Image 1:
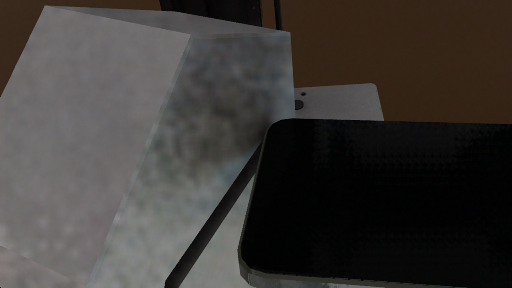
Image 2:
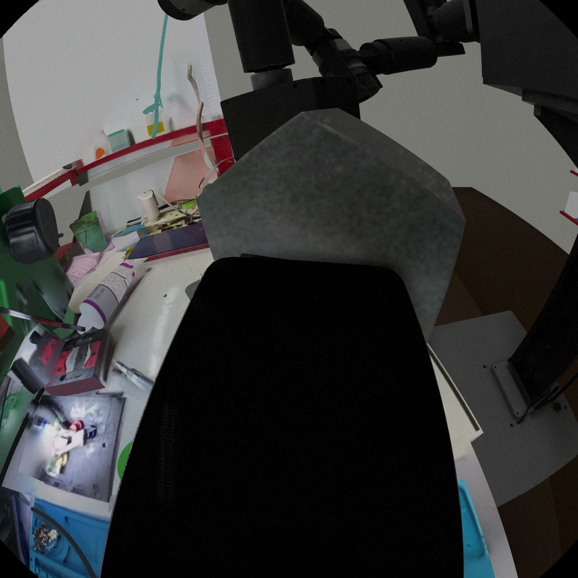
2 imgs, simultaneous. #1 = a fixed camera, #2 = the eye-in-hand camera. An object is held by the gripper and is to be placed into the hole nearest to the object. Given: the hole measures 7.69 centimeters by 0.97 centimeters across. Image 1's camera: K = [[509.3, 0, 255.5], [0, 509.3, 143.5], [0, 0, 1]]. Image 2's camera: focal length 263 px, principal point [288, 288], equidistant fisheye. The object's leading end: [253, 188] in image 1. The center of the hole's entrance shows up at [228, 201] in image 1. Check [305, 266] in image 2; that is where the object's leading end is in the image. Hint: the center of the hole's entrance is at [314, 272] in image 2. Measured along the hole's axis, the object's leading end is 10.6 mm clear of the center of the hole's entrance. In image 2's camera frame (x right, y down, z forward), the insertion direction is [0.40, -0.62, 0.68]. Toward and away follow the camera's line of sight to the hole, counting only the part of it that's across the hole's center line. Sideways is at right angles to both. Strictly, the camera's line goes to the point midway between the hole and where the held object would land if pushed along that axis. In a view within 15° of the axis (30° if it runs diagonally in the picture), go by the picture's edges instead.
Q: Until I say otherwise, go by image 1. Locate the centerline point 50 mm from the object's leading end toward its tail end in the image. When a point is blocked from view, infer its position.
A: [412, 196]
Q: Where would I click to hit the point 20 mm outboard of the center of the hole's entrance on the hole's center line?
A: [280, 219]
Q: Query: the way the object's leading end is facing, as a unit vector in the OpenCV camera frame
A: [-0.99, -0.04, 0.16]
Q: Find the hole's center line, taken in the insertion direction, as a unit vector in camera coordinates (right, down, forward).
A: [-0.89, -0.25, 0.39]
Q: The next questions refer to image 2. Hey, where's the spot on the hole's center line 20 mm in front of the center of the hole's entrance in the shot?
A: [297, 302]
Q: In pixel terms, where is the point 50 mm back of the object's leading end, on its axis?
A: [299, 383]
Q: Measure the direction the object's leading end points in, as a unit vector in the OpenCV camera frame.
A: [0.08, -0.65, 0.75]
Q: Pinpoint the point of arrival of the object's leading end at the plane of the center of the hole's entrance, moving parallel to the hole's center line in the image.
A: [314, 252]
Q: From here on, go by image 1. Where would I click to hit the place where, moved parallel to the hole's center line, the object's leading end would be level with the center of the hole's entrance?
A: [225, 179]
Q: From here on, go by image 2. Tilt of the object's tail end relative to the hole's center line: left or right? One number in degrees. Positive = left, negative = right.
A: -17
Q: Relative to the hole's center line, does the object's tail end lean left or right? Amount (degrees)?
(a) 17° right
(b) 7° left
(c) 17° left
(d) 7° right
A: a
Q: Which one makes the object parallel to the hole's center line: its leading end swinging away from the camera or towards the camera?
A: towards
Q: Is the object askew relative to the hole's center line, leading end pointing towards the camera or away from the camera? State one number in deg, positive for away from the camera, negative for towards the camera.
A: 8
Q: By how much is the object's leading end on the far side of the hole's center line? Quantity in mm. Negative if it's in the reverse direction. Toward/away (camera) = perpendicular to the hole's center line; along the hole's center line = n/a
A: -9.7
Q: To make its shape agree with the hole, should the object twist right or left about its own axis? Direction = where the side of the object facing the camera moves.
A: left
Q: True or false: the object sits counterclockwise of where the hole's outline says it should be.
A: False.
